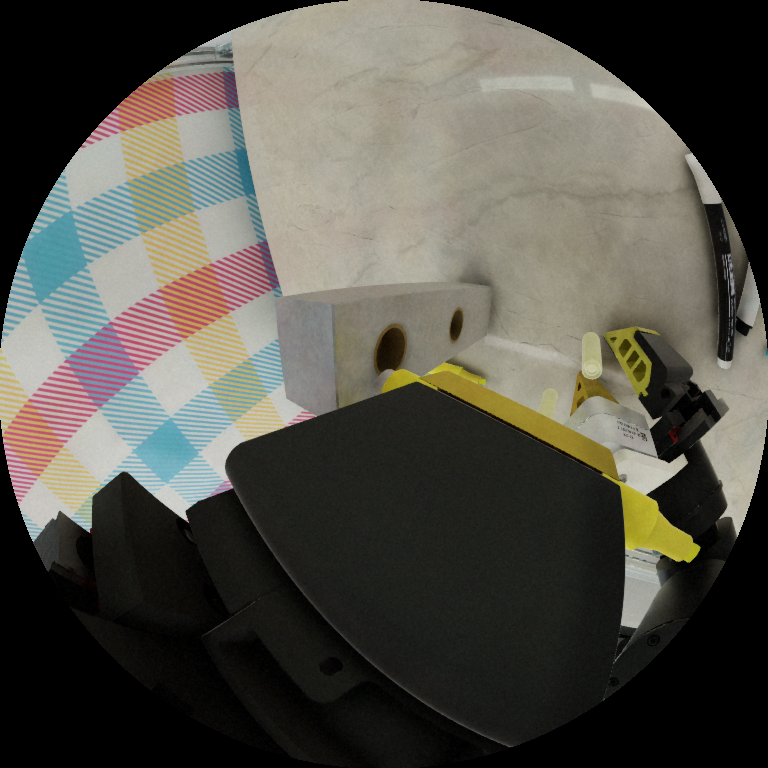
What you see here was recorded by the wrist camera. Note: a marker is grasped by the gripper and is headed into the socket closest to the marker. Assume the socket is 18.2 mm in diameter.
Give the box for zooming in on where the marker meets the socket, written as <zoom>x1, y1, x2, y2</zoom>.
<zoom>300, 280, 480, 460</zoom>
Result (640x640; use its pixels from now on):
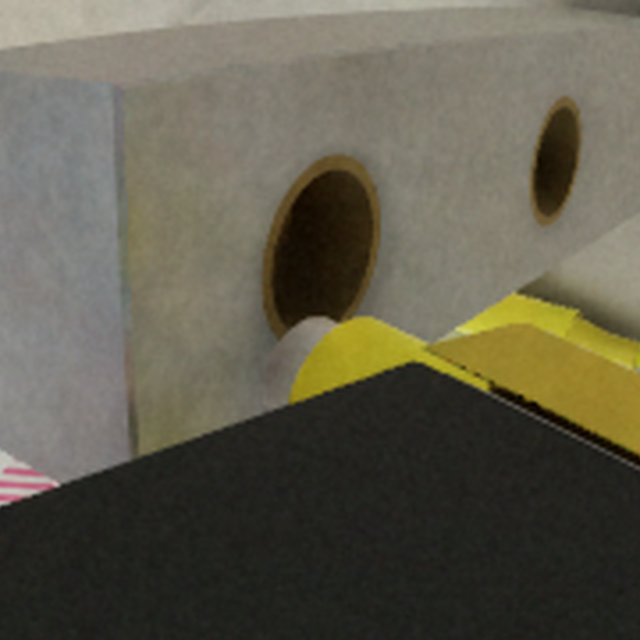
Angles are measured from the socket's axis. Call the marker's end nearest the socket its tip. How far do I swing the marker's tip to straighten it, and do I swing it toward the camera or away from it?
5°, toward the camera
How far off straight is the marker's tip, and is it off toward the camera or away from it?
5°, away from the camera
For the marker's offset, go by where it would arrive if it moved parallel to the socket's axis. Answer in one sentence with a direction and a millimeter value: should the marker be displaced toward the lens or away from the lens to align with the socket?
It should be displaced 1.6 mm away from the lens.
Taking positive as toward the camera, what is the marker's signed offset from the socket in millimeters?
+1.6 mm
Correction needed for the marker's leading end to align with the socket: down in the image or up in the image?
Up
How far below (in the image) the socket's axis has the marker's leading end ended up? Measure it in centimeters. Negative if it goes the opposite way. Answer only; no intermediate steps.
1.19
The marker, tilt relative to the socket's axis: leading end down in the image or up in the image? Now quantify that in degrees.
Up, 7°
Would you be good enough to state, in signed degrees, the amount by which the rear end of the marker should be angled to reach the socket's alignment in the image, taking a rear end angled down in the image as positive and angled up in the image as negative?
-7°
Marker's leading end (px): (300, 366)
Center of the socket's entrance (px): (325, 254)
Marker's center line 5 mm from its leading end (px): (336, 386)
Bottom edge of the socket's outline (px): (300, 336)
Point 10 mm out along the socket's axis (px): (407, 276)
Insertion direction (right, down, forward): [-0.80, -0.28, 0.54]
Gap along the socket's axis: 0.21 cm
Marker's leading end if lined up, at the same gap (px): (342, 258)
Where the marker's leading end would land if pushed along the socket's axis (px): (284, 360)
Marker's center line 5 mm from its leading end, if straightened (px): (340, 380)
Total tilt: 9°
